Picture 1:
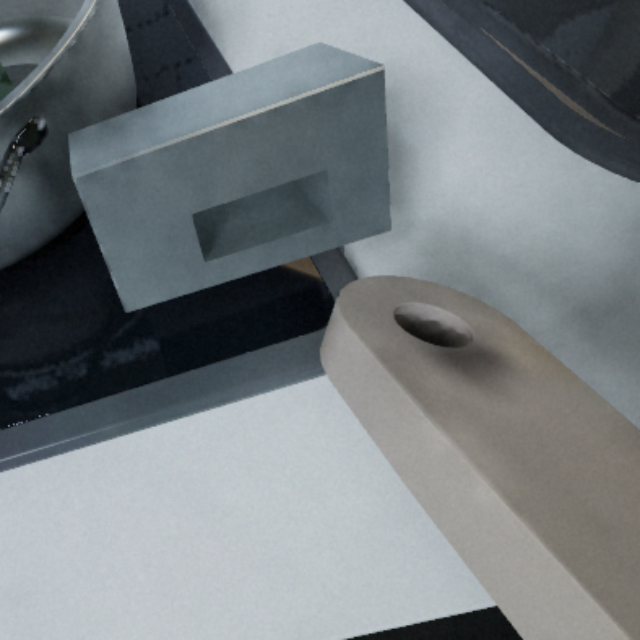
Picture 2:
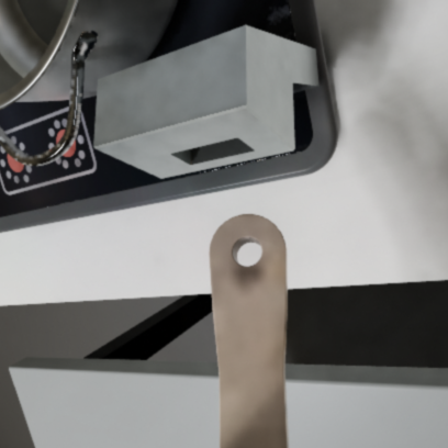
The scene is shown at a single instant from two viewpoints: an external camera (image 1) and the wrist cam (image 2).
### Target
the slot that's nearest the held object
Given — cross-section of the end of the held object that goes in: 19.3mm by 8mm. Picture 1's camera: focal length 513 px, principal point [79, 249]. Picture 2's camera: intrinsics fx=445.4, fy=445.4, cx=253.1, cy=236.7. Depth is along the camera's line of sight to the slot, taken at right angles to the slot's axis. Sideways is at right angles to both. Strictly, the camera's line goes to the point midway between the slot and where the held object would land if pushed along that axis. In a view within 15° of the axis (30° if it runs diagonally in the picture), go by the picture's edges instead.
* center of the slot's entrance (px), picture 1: [263, 218]
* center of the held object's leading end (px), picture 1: [373, 300]
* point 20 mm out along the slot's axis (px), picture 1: [321, 293]
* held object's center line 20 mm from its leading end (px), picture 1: [487, 425]
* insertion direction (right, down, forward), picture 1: [-0.05, -0.51, 0.86]
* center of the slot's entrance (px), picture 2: [212, 152]
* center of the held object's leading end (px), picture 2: [248, 217]
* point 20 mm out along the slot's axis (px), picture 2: [212, 226]
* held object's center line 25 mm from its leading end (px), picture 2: [250, 315]
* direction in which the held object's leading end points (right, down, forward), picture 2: [-0.03, -0.98, 0.20]
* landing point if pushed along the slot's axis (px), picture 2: [247, 154]
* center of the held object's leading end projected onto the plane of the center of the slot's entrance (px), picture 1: [314, 235]
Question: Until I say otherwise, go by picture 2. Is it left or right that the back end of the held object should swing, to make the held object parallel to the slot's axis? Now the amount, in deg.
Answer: 1° left
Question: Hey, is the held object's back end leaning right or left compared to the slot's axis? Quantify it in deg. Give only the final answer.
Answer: 1° right
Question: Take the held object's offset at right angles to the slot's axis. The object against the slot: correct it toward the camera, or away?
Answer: toward the camera
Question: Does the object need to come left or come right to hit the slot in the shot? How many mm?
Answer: Left, 9.3 mm
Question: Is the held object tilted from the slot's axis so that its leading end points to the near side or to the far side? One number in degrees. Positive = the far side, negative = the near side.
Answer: 0
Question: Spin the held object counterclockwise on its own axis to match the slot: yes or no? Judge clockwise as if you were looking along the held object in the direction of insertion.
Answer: yes
